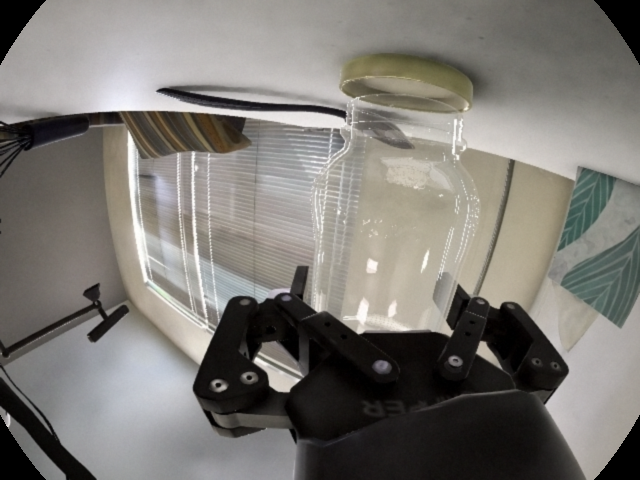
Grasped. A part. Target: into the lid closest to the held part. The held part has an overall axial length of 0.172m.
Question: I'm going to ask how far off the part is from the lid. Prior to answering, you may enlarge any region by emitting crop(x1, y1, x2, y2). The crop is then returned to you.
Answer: crop(250, 70, 600, 420)
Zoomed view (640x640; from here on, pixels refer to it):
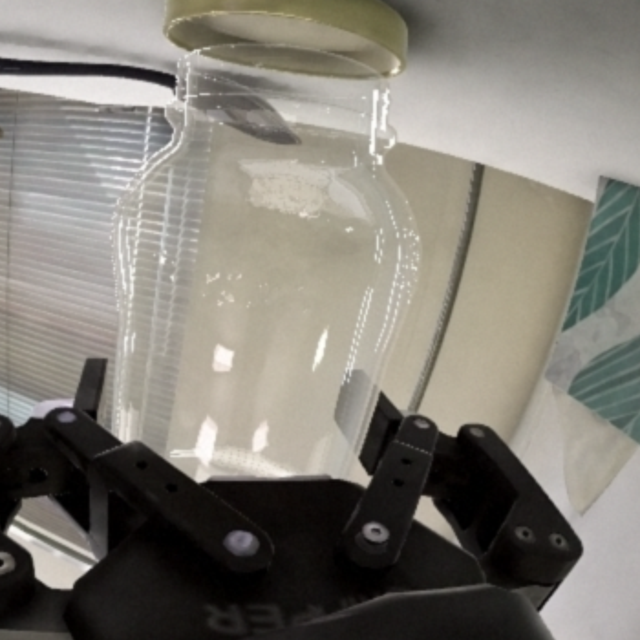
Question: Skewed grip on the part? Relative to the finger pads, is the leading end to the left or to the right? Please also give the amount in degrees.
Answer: Right, 1°
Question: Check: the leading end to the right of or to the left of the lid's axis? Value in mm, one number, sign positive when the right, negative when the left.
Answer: 0.6
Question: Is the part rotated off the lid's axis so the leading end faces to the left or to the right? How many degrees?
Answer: Left, 2°
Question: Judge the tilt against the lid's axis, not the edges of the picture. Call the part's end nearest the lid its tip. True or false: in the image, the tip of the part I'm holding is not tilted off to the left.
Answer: False
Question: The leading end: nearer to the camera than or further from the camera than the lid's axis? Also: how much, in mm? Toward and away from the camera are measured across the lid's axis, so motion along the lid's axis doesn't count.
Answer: Unclear from this view: somewhere between 2.0 mm nearer and 8.0 mm further. I'd look again from closer, or from another side.
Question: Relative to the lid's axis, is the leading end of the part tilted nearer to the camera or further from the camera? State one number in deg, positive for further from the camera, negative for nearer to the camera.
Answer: 3
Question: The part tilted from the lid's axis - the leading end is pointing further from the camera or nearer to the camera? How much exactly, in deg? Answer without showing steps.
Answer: Further, 3°
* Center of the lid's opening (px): (284, 50)
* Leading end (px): (284, 73)
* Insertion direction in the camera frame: [0.09, -0.93, -0.36]
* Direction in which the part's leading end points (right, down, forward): [0.07, -0.95, -0.30]
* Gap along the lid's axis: 5.9 mm
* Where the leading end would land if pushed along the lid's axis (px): (286, 53)
